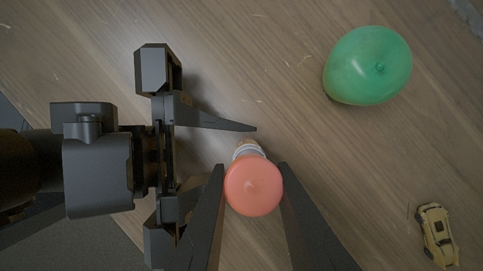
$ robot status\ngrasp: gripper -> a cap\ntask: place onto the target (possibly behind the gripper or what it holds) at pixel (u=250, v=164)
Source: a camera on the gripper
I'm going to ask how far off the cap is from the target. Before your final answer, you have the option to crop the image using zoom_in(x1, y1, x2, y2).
zoom_in(200, 110, 300, 210)
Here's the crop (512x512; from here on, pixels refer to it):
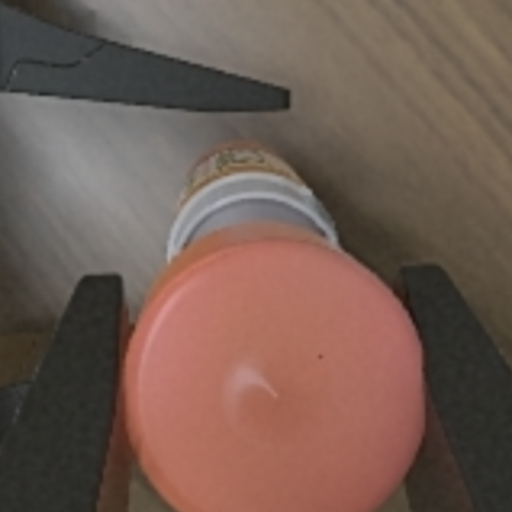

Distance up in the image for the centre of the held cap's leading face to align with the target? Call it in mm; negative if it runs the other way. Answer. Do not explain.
+1.5

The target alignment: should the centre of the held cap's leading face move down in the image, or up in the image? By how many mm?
up, 1.5 mm

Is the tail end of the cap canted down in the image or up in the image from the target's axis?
up

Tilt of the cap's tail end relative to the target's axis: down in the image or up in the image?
up

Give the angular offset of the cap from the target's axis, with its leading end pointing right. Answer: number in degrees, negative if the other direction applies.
-0.4

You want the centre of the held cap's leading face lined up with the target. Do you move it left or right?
right

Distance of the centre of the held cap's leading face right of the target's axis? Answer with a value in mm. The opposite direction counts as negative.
-0.8

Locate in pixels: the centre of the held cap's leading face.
(261, 345)

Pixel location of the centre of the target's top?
(257, 279)

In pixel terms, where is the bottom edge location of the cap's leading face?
(261, 470)

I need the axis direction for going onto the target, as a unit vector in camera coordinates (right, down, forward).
[0.00, -0.05, 1.00]

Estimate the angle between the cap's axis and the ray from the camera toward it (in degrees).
10.1 degrees

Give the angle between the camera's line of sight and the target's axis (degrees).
11.2 degrees

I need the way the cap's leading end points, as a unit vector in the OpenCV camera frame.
[0.00, 0.03, 1.00]

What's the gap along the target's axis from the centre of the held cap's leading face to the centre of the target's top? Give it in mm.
Unclear when looking along the axis: roughly 25 to 40 mm. A side view would settle it.

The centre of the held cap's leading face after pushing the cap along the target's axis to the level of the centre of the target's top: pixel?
(252, 290)
